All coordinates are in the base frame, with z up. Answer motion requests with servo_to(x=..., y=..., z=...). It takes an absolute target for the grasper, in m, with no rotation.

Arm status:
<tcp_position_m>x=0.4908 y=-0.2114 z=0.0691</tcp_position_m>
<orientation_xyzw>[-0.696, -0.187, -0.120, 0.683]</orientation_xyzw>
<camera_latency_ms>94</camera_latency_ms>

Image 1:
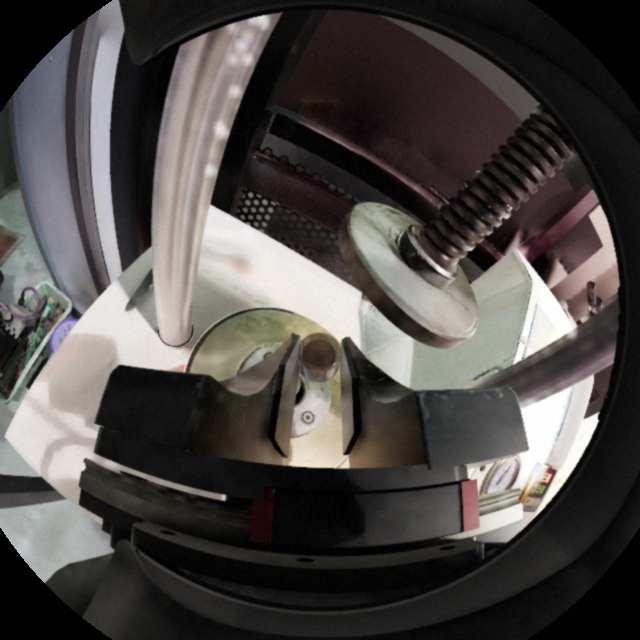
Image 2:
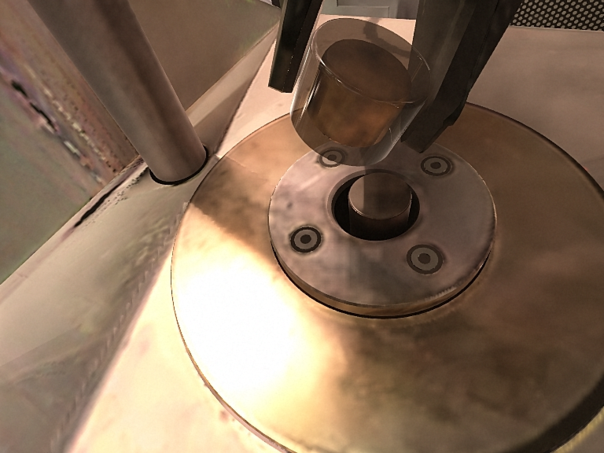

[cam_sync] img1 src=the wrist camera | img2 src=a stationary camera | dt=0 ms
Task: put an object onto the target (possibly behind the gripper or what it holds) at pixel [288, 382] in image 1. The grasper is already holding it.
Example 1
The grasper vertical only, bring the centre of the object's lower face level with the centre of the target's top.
servo_to(x=0.4908, y=-0.2114, z=0.0411)
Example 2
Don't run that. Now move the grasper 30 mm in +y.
servo_to(x=0.4908, y=-0.1814, z=0.0691)
